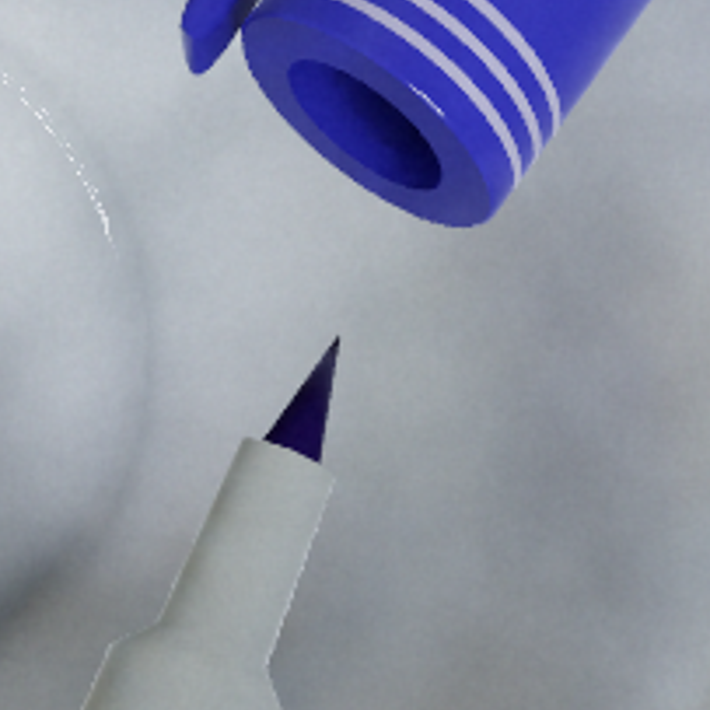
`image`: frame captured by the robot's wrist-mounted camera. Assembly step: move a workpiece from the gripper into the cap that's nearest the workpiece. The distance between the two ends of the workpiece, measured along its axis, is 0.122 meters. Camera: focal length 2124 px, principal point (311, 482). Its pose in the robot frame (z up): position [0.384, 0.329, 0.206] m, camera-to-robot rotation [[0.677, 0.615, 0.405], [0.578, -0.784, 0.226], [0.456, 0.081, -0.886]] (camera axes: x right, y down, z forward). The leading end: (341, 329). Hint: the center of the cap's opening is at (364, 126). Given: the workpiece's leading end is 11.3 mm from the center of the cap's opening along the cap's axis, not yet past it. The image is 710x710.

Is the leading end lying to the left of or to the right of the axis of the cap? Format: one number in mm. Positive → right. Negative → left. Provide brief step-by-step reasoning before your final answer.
Leading end at (341, 329), cap at (364, 126)
Gap along the axis ≈ 11.3 mm
Pushed straight in, it lands at (458, 177)
Its miss has a component of 105.2 px right
Scale that way ≈ 17.55 px/mm
Offset = 105.2 / 17.55 = 6.0 mm
Answer: 6.0
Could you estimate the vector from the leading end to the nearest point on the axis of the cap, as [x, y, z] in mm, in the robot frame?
[-4.6, 0.1, -4.8]
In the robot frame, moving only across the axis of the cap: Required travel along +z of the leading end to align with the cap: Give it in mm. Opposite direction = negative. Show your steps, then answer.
Move right ≈ -6.0 mm, along [0.93, -0.01, 0.36]
Move to the far side ≈ 2.9 mm, along [0.36, 0.02, -0.93]
z: -6.0 × 0.36 + 2.9 × -0.93 = -4.9 mm
Answer: -4.9
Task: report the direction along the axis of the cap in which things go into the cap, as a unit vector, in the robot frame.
[0.00, 1.00, 0.02]
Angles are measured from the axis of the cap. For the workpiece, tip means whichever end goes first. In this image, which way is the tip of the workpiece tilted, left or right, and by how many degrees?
Left, 14 degrees
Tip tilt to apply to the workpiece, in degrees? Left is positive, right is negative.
-14°
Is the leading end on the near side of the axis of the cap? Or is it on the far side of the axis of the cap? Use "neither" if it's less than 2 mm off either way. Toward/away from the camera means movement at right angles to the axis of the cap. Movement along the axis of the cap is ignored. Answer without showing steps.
near side
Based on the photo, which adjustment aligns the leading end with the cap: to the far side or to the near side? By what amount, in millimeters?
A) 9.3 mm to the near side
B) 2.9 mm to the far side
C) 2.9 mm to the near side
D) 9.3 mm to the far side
B
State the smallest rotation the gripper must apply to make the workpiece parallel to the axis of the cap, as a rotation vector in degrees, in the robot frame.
[6, 0, -13]
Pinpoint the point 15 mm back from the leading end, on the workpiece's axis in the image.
(239, 577)
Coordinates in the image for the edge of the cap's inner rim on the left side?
(288, 66)
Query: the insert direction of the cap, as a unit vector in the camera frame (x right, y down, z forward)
[0.59, -0.78, 0.21]
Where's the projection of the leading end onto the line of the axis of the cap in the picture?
(248, 274)
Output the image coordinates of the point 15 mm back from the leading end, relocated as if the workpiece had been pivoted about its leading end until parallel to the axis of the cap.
(178, 543)
